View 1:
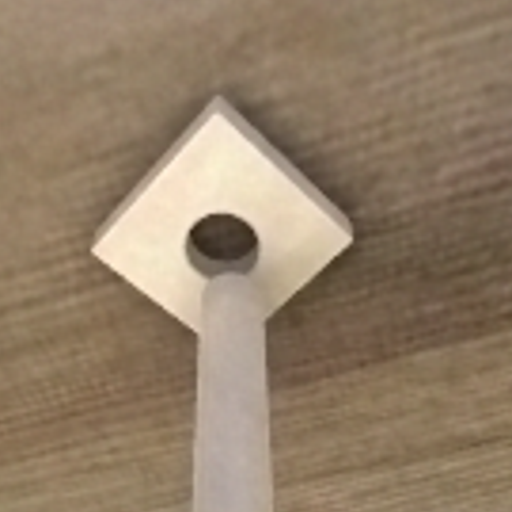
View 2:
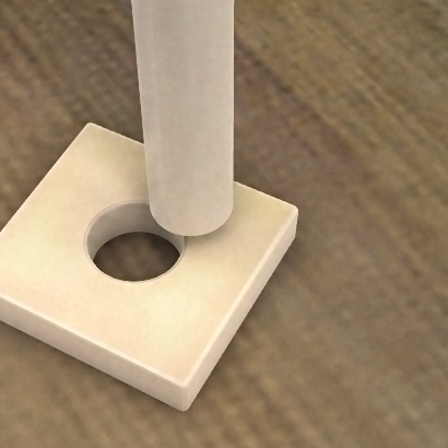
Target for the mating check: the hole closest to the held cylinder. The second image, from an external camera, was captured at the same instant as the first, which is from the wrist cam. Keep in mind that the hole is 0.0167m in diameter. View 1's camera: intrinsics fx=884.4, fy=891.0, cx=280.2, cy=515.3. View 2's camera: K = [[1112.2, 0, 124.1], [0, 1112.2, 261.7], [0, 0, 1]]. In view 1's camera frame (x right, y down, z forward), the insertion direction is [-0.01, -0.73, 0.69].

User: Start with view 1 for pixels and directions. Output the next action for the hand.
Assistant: Move the held cylinder 2.9 mm left and 10.7 mm towards the camera. Then slide it straight in.
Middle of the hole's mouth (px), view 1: [222, 248]
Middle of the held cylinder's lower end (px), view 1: [231, 299]
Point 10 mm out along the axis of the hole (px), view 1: [220, 271]
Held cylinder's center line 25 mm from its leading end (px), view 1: [231, 363]
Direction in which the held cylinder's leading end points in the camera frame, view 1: [-0.03, -0.72, 0.69]
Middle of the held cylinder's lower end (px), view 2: [191, 204]
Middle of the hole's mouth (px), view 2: [135, 240]
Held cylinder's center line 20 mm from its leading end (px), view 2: [189, 126]
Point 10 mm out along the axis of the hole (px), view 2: [132, 206]
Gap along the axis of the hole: 4.4 mm
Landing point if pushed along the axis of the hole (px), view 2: [191, 219]
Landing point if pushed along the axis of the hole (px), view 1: [232, 289]
